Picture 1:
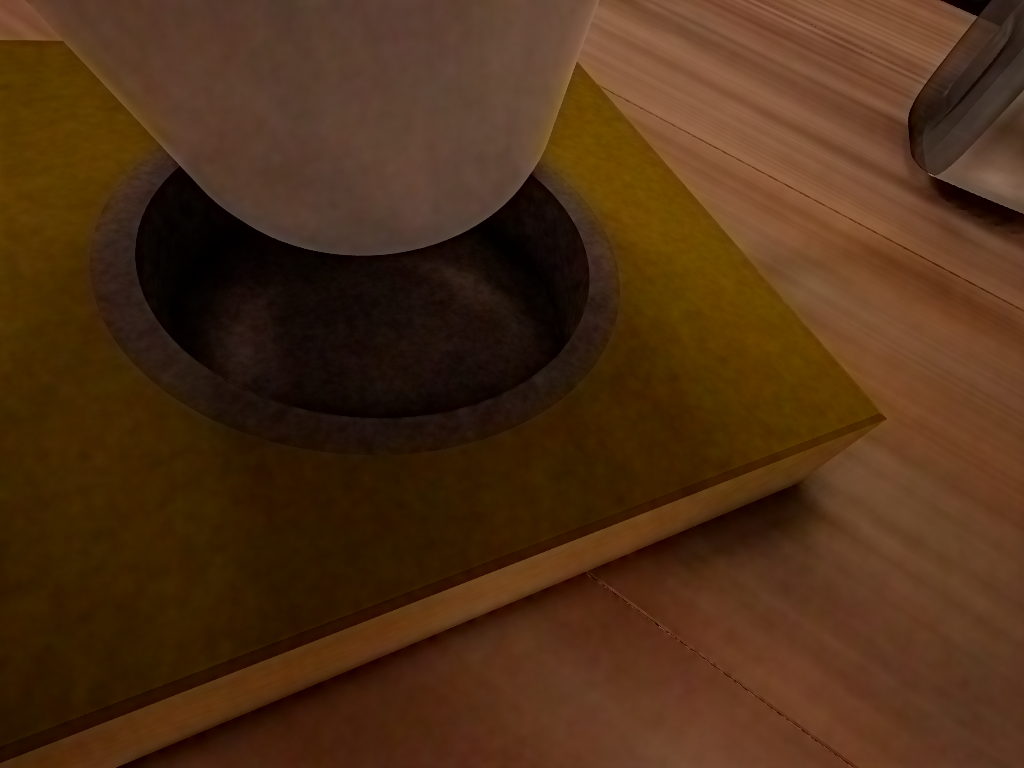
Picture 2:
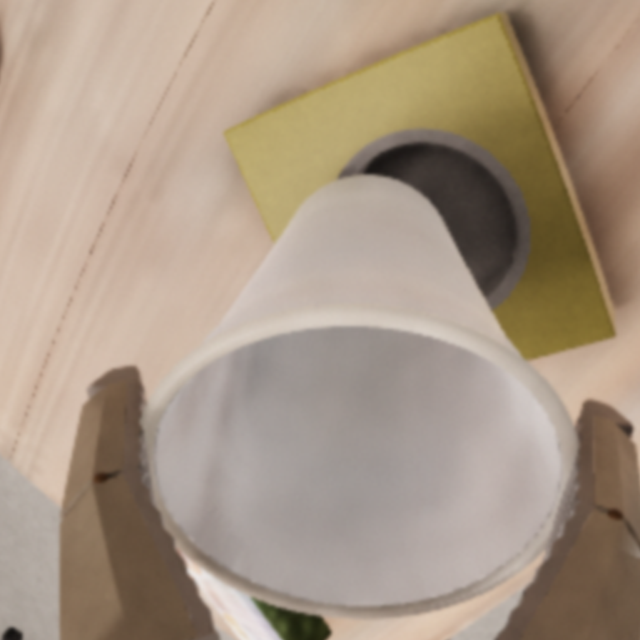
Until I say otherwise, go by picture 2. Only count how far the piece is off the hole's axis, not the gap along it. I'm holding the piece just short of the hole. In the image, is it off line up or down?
down
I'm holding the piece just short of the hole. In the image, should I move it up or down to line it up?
up
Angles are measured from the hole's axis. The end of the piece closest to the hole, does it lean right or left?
It leans left.
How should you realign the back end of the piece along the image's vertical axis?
Tilt it up
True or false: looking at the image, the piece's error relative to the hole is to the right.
False
